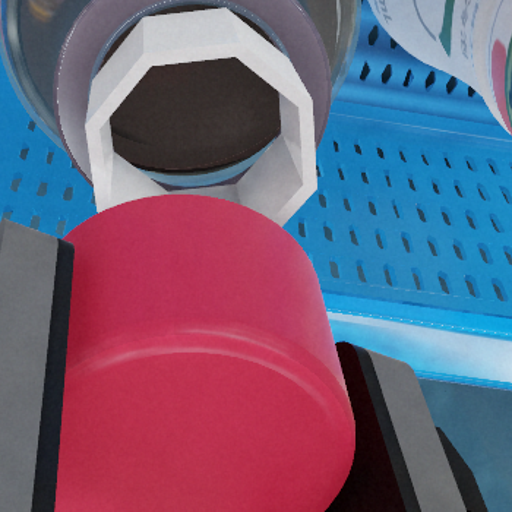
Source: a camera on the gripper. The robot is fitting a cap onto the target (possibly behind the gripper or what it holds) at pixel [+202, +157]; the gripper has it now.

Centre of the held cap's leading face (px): [175, 316]
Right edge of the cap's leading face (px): [321, 301]
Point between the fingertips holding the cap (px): [170, 401]
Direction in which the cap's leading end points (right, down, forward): [-0.01, -0.54, 0.84]
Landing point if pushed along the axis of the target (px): [173, 291]

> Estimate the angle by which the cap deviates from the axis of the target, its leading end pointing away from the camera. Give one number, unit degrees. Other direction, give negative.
-12

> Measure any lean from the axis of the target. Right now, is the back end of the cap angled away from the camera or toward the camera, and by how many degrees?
Away from the camera, 12 degrees

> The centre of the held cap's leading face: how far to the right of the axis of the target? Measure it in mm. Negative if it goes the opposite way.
-4.6

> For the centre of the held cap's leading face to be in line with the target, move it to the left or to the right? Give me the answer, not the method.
Right

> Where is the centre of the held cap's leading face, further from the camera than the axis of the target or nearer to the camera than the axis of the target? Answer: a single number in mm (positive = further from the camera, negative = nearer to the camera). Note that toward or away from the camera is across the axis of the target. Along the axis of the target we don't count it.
+14.9

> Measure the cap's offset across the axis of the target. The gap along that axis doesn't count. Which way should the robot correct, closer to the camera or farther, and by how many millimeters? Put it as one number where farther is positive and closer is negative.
-14.9 mm
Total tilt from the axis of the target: 12°
